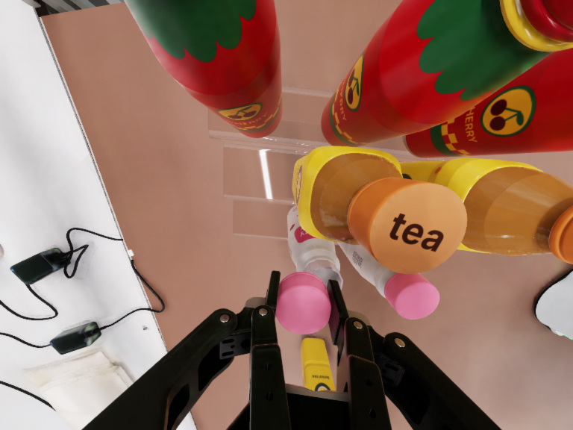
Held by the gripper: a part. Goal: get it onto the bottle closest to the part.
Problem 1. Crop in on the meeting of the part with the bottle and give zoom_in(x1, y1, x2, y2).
zoom_in(210, 210, 370, 370)
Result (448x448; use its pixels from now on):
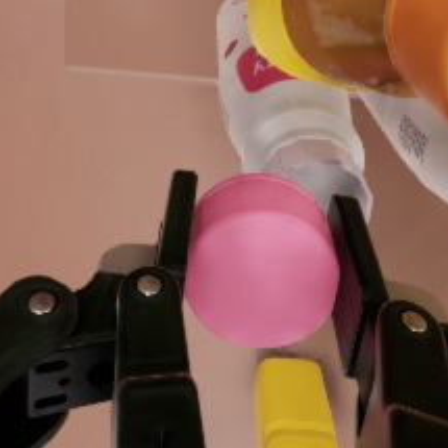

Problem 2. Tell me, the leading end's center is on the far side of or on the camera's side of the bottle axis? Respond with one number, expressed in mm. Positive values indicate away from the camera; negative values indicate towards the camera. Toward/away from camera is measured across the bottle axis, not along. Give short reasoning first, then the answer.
Leading end at (257,235), bottle at (317,207)
Gap along the axis ≈ 12.7 mm
Pushed straight on, it lands at (253,206)
Its miss has a component of 13.9 px towards the camera
Scale that way ≈ 2.81 px/mm
Offset = 13.9 / 2.81 = 4.9 mm
=> -4.9

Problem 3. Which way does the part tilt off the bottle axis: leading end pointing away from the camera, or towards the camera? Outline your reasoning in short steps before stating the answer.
If it were straight, the part would be seen about 39° from end-on
It's seen about 36° from end-on
Its rear end leans 39 - 36 = 3° towards the camera, so its leading end points away from the camera
=> Away

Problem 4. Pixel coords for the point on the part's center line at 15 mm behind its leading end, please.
(260,272)

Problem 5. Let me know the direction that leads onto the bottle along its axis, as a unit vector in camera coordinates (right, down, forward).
[-0.01, -0.27, 0.96]

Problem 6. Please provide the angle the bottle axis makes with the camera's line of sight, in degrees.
38°

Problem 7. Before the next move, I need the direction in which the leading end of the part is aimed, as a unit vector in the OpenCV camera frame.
[0.03, -0.21, 0.98]

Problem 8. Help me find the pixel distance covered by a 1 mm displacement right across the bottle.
3.3
